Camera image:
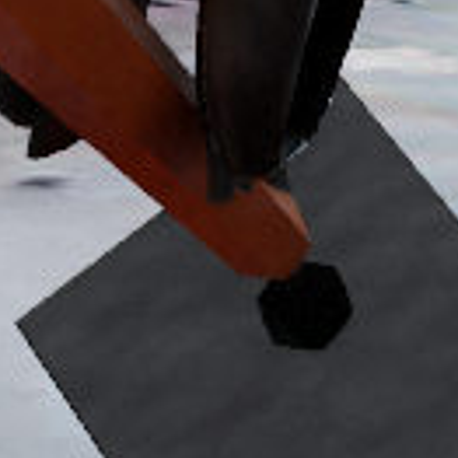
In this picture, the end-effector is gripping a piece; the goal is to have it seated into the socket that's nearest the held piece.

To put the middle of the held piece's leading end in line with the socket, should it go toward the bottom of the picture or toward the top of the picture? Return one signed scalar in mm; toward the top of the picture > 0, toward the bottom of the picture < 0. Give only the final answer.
+0.5

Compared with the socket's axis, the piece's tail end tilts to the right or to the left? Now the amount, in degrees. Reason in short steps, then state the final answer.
Leading end at (299, 272)
50 mm back along its center line: (183, 152)
If it were straight, that would be at (154, 101)
The difference has a component of 27.7 px to the right
At about 13.93 px/mm, that's 27.7 / 13.93 = 2.0 mm
Its tail end leans asin(2.0 / 50) = 2° that way, so its leading end points to the left
Answer: Right, 2°

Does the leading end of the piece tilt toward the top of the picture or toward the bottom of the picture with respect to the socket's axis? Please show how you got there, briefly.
Leading end at (299, 272)
50 mm back along its center line: (183, 152)
If it were straight, that would be at (154, 101)
The difference has a component of 53.3 px toward the bottom of the picture
At about 13.54 px/mm, that's 53.3 / 13.54 = 3.9 mm
Its tail end leans asin(3.9 / 50) = 4° that way, so its leading end points toward the top of the picture
Answer: Up
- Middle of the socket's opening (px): (304, 305)
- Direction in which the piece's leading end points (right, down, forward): [0.29, 0.24, 0.93]
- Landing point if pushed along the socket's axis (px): (330, 307)
